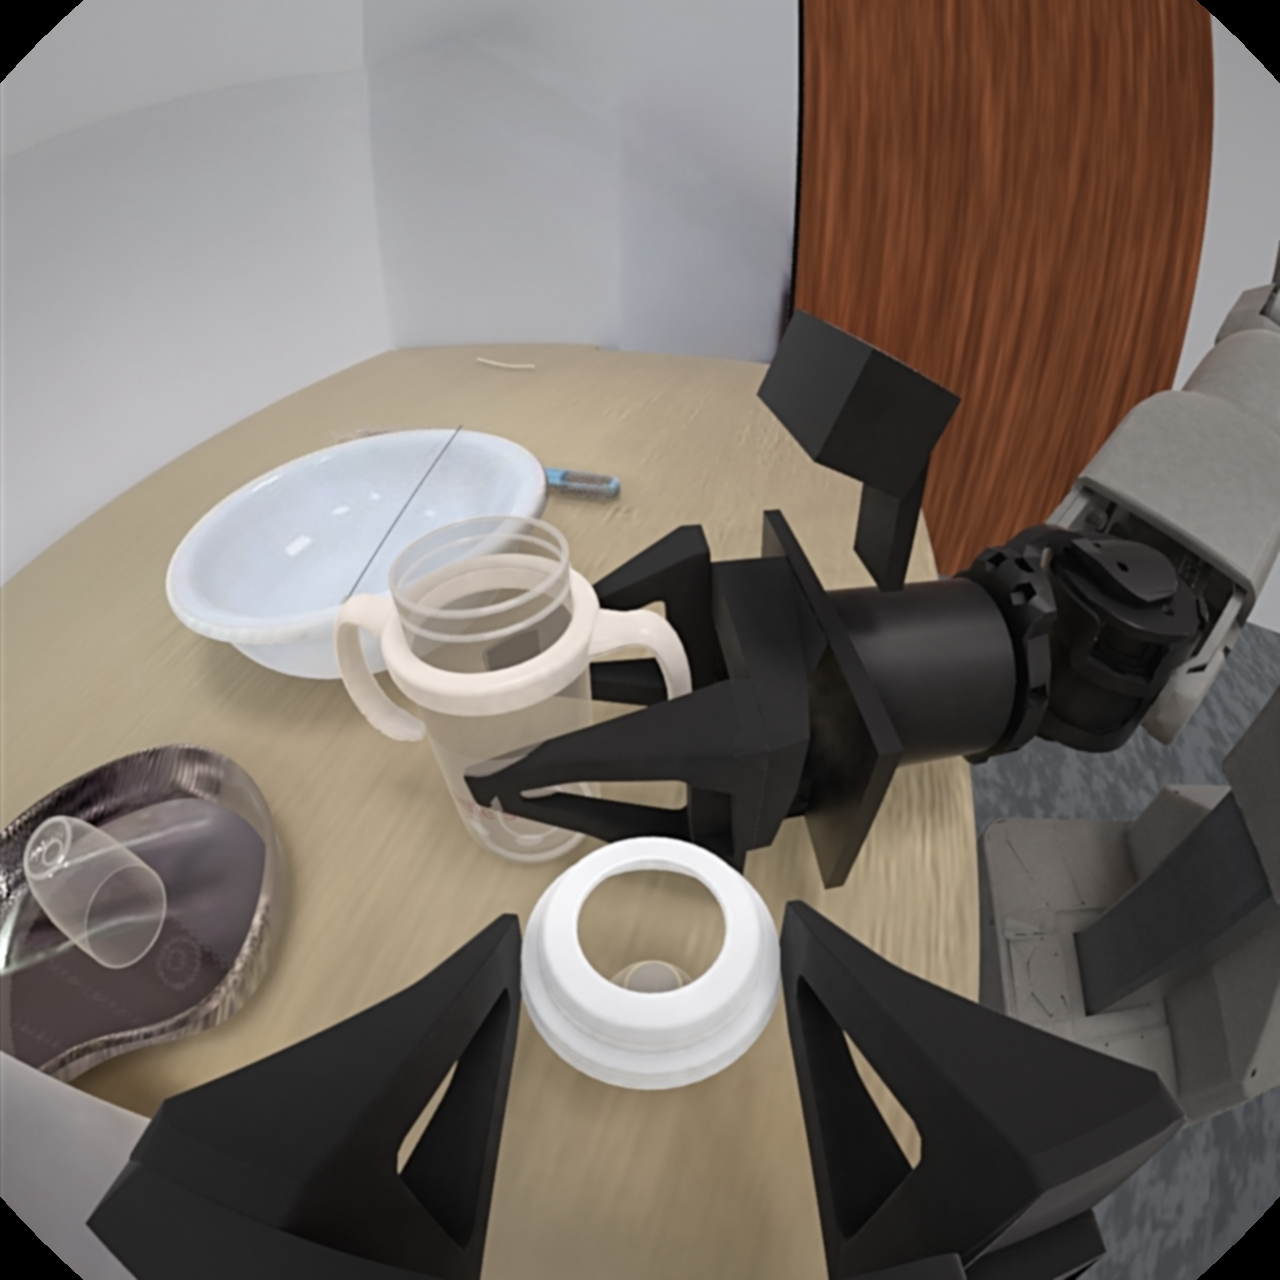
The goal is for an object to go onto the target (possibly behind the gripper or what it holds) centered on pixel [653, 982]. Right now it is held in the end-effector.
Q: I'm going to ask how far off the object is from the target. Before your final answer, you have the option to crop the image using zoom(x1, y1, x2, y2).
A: zoom(460, 770, 820, 1130)
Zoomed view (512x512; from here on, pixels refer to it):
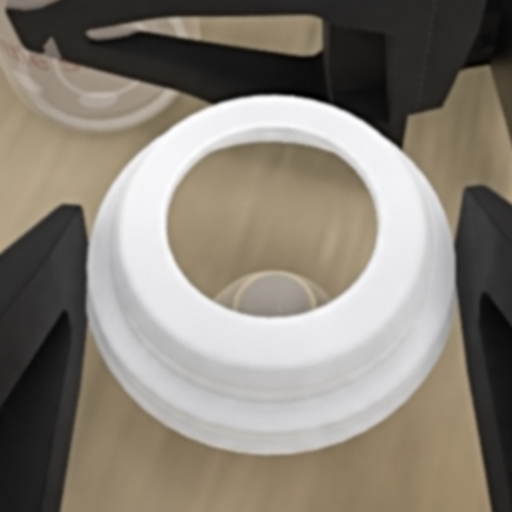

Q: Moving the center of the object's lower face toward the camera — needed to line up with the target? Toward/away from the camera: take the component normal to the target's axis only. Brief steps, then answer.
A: Lower end at (270, 279), target at (275, 301)
Gap along the axis ≈ 5.6 mm
Pushed straight on, it lands at (270, 290)
Its miss has a component of 10.4 px away from the camera
Scale that way ≈ 6.25 px/mm
Offset = 10.4 / 6.25 = 1.7 mm
=> yes

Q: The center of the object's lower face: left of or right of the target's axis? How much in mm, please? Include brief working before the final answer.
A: Lower end at (270, 279), target at (275, 301)
Gap along the axis ≈ 5.6 mm
Pushed straight on, it lands at (270, 290)
Its miss has a component of 5.5 px left
Scale that way ≈ 6.9 px/mm
Offset = 5.5 / 6.9 = 0.8 mm
=> left, 0.8 mm
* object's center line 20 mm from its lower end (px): (272, 229)
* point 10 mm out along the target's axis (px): (276, 281)
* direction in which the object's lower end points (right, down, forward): [0.00, 0.77, 0.64]
